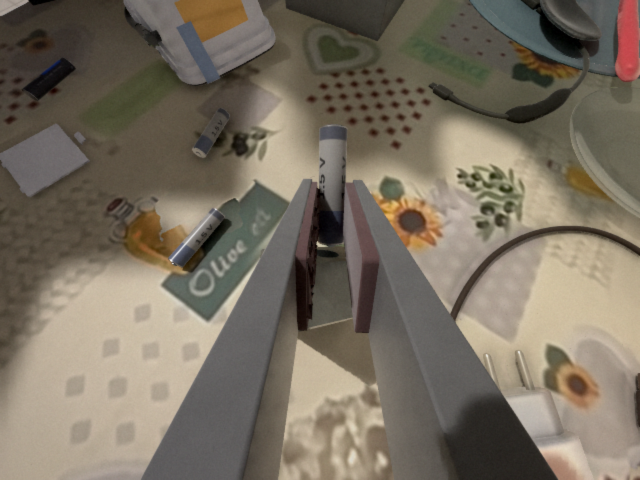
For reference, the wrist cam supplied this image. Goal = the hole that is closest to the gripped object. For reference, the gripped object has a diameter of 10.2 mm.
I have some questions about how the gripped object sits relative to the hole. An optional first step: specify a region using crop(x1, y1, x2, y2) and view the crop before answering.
crop(250, 150, 410, 310)
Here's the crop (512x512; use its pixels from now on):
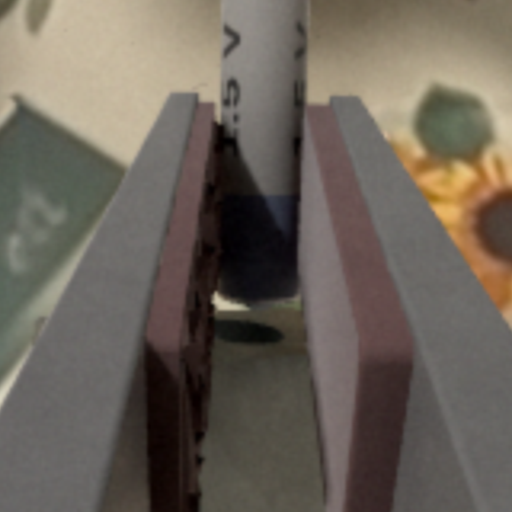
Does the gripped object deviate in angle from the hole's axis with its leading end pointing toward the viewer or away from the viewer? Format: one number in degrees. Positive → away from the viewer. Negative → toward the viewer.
-1
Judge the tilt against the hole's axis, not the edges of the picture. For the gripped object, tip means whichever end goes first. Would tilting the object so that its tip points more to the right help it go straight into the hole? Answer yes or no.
no
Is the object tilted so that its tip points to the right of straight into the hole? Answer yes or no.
yes
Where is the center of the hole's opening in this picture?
[239, 331]
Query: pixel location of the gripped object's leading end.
[258, 307]
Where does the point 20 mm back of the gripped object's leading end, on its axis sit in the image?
[262, 143]
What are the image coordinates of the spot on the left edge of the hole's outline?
[195, 325]
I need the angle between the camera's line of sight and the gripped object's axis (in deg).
78
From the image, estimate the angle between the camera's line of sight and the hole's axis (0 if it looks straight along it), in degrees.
75
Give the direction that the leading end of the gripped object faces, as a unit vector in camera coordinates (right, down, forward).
[-0.01, 0.98, 0.19]
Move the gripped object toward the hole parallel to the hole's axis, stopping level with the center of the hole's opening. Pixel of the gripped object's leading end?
[255, 333]
